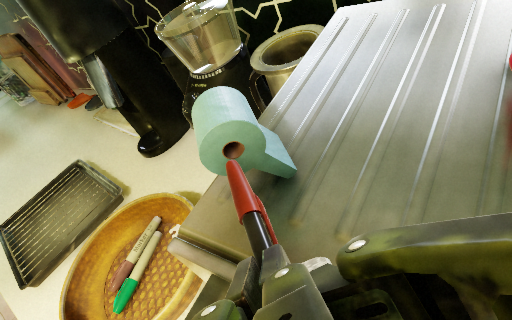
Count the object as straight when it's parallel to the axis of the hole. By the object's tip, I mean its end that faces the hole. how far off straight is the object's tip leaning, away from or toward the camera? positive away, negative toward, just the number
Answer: -4.4°
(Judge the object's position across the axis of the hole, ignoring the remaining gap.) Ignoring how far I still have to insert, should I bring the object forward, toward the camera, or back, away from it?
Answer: I should bring it back.
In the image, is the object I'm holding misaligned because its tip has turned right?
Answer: No
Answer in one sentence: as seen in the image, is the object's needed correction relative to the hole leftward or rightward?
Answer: Its needed correction is rightward.
